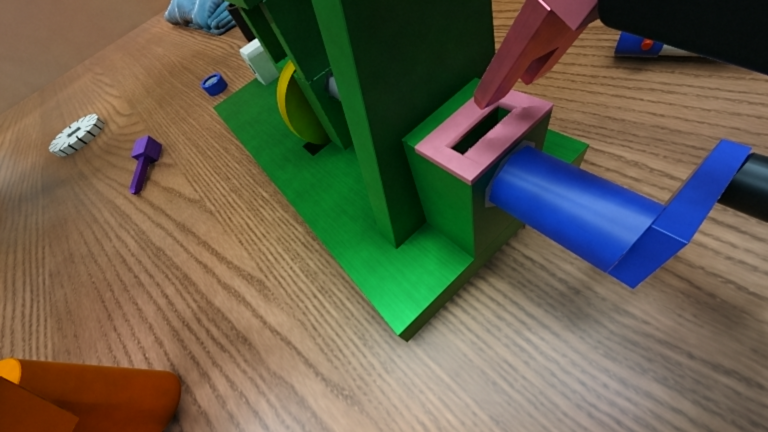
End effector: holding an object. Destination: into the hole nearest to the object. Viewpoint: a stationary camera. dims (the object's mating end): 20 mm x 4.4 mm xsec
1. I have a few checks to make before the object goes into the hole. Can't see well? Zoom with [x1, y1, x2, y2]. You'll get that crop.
[390, 0, 650, 260]
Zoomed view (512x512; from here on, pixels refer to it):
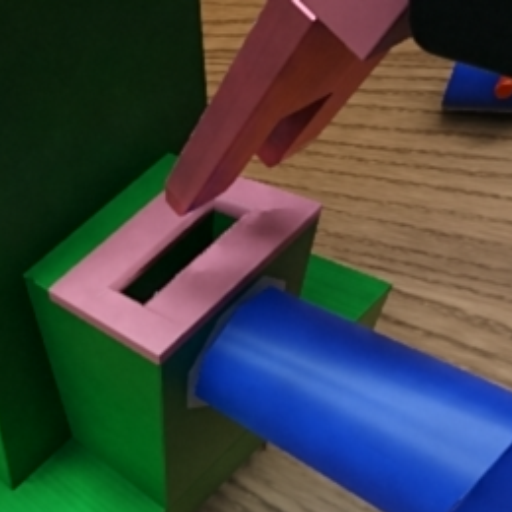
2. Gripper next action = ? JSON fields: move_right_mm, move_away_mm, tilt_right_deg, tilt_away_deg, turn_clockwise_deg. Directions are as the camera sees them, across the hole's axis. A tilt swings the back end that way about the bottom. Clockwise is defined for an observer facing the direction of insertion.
{"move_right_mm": -5.4, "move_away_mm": 0.8, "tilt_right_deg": -25, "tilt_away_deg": 11, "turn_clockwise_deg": -7}
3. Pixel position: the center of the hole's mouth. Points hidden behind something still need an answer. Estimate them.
(180, 247)
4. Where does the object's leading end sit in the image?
(229, 178)
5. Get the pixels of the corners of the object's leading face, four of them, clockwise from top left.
(158, 199), (275, 136), (296, 158), (178, 224)
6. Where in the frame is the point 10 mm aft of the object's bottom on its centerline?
(281, 105)
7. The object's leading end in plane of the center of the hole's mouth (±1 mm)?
no
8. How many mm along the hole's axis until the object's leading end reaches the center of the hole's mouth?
11 mm
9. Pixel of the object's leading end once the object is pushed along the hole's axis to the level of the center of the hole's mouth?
(223, 248)
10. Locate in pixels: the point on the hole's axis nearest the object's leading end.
(181, 179)
